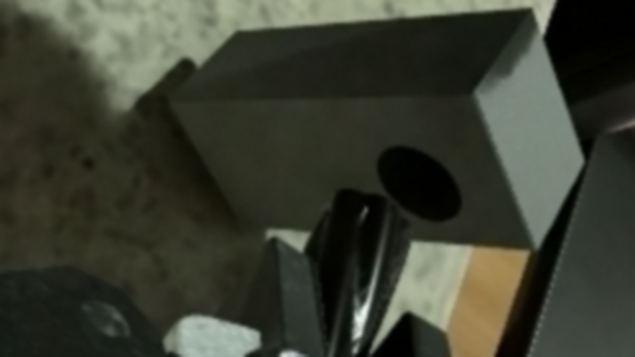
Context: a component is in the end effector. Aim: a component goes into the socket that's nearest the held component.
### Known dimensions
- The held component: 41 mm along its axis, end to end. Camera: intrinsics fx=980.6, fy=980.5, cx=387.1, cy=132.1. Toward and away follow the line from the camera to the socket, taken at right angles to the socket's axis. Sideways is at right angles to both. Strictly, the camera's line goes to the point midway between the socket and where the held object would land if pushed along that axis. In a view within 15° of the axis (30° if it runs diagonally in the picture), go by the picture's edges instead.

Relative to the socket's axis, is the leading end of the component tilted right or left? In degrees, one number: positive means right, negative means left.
-11
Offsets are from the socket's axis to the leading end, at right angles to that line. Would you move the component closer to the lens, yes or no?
No
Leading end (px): (370, 218)
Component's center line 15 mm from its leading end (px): (341, 290)
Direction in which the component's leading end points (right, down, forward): [0.29, -0.69, 0.67]
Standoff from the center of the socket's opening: 20.8 mm
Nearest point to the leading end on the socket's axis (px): (365, 262)
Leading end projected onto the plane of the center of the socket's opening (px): (425, 139)
